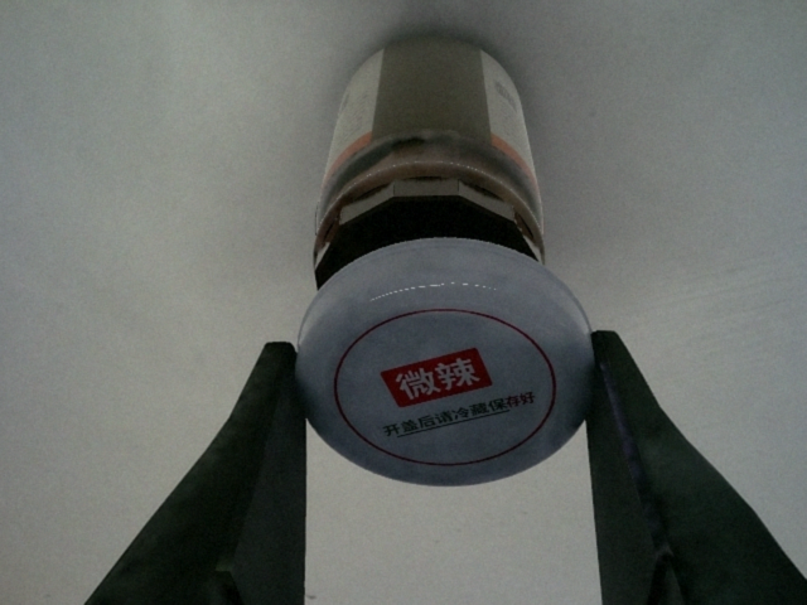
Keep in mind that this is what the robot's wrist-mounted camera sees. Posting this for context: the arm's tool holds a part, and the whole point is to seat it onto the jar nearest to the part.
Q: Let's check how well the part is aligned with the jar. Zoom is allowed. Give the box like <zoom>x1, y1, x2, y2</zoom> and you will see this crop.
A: <zoom>220, 130, 660, 570</zoom>
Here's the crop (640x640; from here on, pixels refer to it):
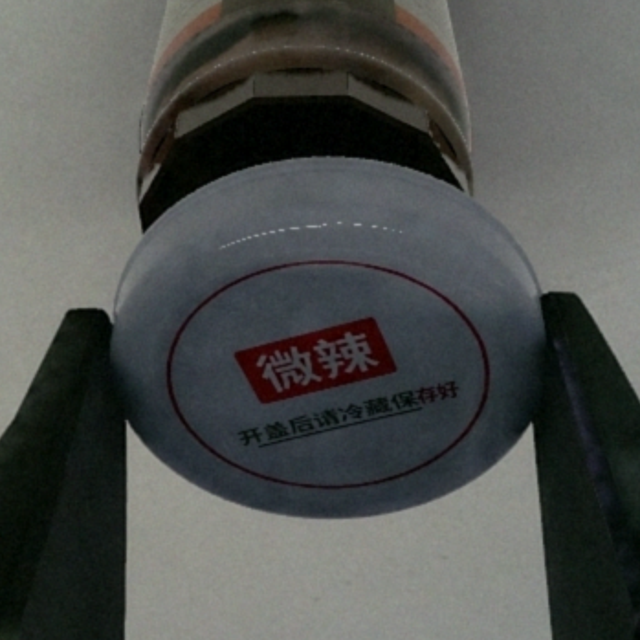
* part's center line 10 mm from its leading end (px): [326, 380]
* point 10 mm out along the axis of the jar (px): [304, 275]
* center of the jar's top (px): [304, 238]
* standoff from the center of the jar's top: 26.2 mm
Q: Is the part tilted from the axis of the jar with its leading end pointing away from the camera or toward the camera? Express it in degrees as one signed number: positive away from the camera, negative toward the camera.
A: -1
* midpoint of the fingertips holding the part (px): [328, 360]
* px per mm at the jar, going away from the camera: 4.8
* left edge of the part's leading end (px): [115, 330]
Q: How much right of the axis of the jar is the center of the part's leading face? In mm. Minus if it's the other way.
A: 3.4
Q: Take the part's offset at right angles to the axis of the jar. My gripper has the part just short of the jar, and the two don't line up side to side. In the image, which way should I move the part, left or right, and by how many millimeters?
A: Left, 3.4 mm
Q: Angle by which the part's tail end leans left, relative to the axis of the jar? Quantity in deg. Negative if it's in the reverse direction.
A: 1
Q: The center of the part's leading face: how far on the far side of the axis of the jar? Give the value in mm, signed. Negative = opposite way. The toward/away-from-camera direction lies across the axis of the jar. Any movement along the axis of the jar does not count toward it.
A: -2.5
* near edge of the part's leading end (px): [327, 154]
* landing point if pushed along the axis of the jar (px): [324, 226]
